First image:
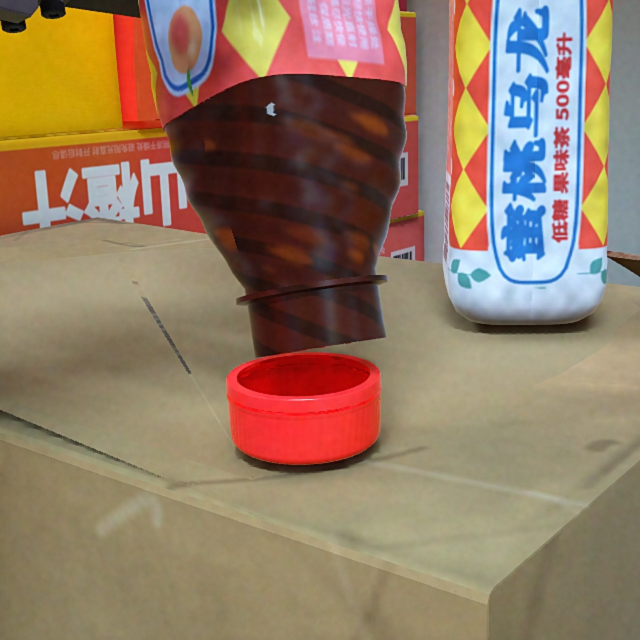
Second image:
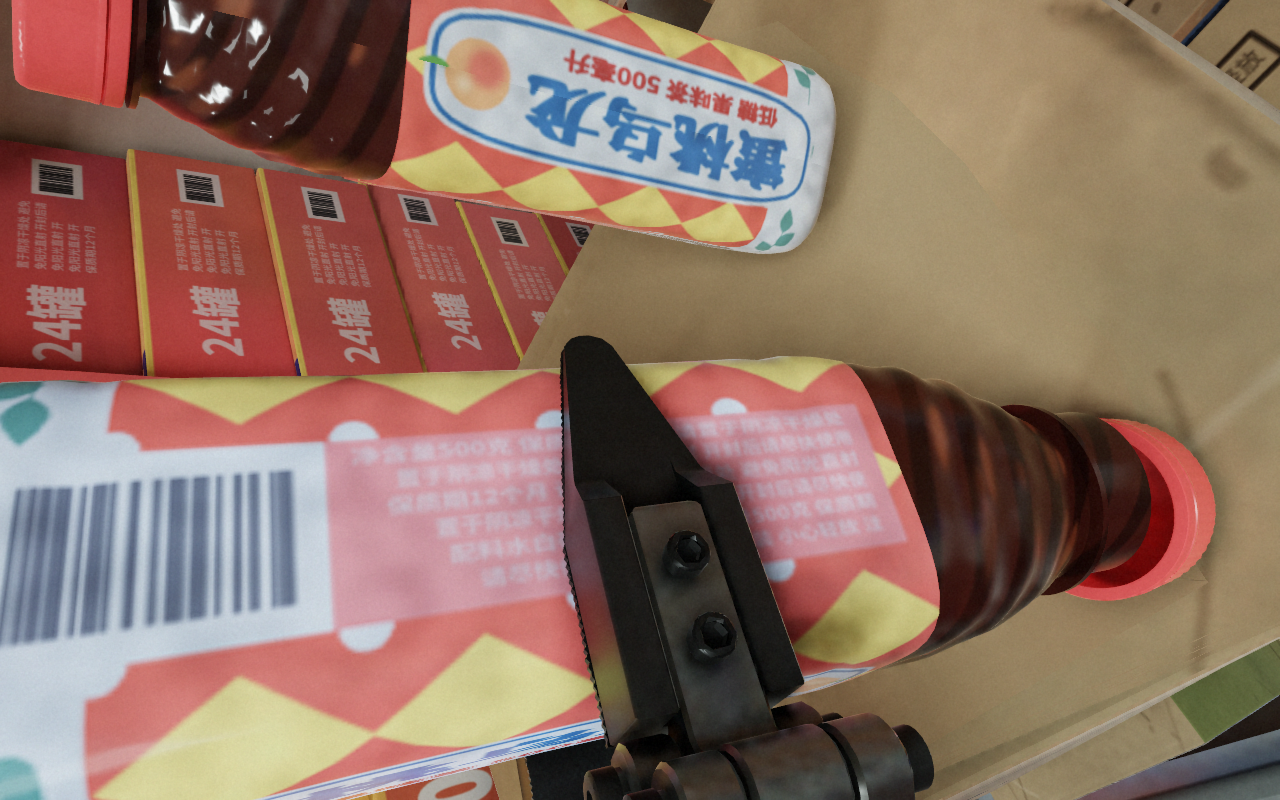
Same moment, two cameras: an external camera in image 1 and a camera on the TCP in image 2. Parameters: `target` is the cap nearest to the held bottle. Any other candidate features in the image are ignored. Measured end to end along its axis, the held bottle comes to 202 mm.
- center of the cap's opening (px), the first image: x=303, y=374
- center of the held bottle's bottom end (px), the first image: x=320, y=347
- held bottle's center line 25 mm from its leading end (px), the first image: x=305, y=251
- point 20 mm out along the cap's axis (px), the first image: x=300, y=299
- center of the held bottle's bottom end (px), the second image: x=1077, y=491
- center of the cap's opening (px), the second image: x=1086, y=508
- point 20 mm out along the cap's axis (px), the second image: x=1040, y=516
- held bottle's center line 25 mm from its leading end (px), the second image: x=983, y=504
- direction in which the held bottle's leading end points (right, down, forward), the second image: [0.94, -0.07, 0.33]
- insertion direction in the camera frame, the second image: [0.80, 0.00, 0.60]
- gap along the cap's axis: 7.3 mm
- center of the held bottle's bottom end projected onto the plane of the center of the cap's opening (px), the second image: x=1093, y=489
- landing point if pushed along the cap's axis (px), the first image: x=321, y=374
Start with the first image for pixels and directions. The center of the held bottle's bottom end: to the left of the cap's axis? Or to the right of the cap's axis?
right
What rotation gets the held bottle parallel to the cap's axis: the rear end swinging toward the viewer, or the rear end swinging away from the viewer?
toward
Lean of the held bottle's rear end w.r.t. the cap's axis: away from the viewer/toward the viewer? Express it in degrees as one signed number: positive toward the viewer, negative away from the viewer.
-17
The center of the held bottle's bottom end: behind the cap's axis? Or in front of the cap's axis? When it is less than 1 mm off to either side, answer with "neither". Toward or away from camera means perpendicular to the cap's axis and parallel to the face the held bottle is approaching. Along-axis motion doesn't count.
neither
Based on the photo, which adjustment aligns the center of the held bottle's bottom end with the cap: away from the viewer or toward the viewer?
away
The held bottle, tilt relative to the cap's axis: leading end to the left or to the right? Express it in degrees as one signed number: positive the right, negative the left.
+7
